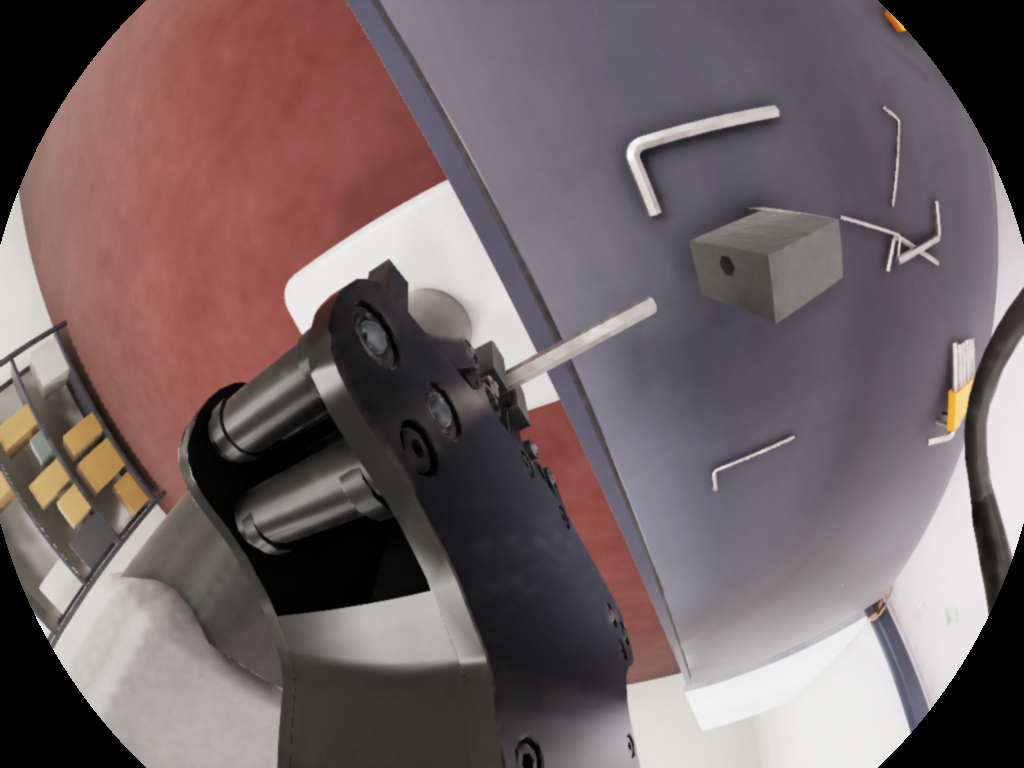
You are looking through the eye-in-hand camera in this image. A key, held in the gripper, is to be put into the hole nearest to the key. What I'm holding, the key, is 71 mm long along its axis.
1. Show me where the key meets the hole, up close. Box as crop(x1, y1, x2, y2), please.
crop(560, 190, 860, 490)
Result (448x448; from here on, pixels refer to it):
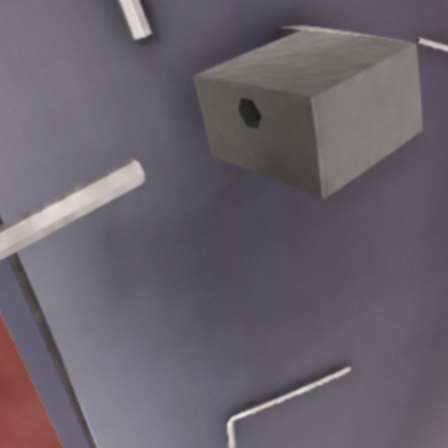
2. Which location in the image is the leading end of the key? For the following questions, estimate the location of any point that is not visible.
(137, 169)
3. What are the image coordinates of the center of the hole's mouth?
(249, 113)
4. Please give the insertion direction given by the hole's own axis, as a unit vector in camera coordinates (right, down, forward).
[0.89, -0.46, 0.01]
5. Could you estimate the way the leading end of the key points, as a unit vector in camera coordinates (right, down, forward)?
[0.88, -0.47, -0.08]
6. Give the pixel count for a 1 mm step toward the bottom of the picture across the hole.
4.7
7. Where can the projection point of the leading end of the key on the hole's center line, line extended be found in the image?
(129, 173)
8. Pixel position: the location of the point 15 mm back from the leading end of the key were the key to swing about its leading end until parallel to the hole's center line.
(70, 203)
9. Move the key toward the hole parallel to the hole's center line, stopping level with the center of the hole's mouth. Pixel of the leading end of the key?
(259, 108)
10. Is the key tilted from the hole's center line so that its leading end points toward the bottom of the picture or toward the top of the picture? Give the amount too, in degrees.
1 degree up
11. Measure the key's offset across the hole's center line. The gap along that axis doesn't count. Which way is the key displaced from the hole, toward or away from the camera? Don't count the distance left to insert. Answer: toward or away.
toward
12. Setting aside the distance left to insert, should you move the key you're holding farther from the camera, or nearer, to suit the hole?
Farther
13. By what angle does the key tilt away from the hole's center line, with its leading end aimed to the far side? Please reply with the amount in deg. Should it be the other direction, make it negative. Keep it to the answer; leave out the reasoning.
-5
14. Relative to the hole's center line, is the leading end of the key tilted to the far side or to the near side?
near side
